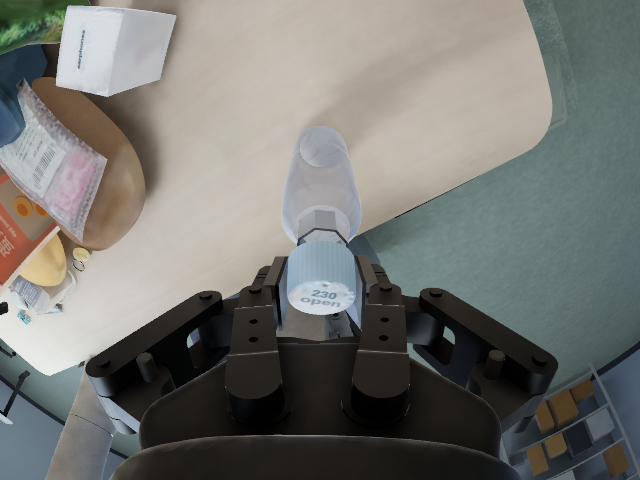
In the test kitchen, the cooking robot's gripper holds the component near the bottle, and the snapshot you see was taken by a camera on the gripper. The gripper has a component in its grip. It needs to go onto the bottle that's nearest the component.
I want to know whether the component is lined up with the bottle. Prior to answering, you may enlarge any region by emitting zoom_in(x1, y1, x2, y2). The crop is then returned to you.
zoom_in(260, 200, 390, 330)
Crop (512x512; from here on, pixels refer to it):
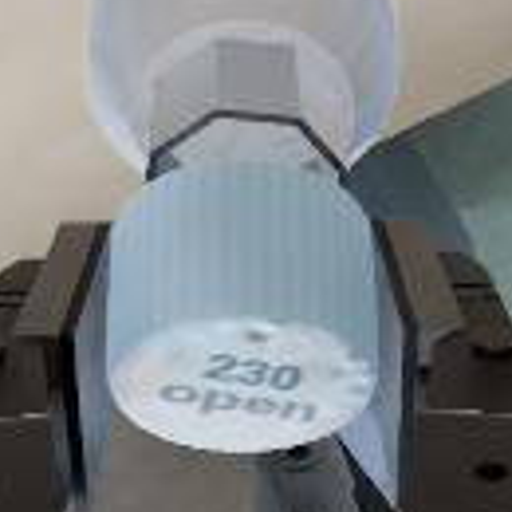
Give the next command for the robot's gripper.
Tilt the component's tail end 13° closer to the camera, pivoting on its leading end. Move the component 2 mm closer to the camera. Then push it straight on.
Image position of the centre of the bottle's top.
(245, 197)
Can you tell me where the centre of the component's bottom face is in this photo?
(241, 242)
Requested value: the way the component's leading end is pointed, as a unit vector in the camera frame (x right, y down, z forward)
[0.00, -0.75, 0.67]
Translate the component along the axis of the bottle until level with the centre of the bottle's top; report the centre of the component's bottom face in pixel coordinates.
(241, 211)
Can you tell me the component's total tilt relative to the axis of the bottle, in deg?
13°
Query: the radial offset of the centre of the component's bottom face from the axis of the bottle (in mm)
3 mm
